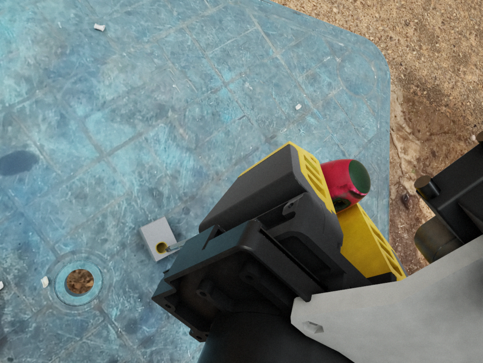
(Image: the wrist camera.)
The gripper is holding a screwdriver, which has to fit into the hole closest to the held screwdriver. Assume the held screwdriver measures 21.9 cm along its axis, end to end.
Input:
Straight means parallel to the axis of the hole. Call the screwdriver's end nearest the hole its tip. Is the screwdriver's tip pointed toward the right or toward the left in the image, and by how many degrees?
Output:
Toward the left, 17°

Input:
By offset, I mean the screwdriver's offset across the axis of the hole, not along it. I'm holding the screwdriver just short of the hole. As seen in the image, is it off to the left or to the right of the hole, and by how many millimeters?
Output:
To the right, 2.4 mm

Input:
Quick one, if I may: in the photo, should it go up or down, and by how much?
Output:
Up, 2.0 mm

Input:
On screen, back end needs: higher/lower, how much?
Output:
Lower, 11°

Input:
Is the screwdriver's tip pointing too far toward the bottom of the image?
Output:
Yes
